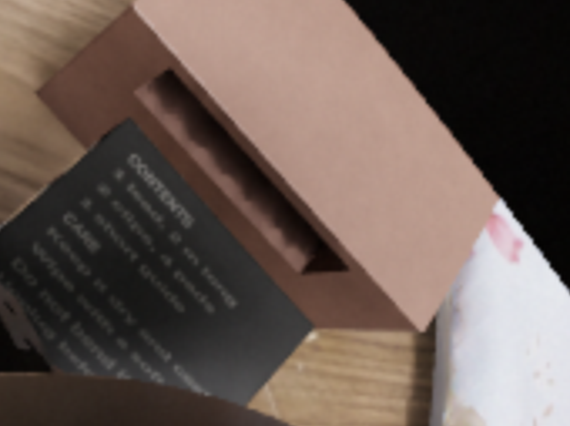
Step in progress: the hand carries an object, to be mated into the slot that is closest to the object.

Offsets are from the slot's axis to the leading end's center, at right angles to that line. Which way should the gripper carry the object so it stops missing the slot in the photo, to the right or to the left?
It should carry it to the left.
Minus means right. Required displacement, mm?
2 mm
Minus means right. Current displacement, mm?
-2 mm
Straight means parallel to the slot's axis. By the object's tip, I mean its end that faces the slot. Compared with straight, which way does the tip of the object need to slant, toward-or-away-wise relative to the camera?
Away from the camera
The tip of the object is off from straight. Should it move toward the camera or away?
away
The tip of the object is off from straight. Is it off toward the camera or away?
toward
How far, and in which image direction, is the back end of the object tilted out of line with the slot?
4° to the left
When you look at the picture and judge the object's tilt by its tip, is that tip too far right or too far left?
The tip is too far right.
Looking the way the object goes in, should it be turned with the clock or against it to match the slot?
With it
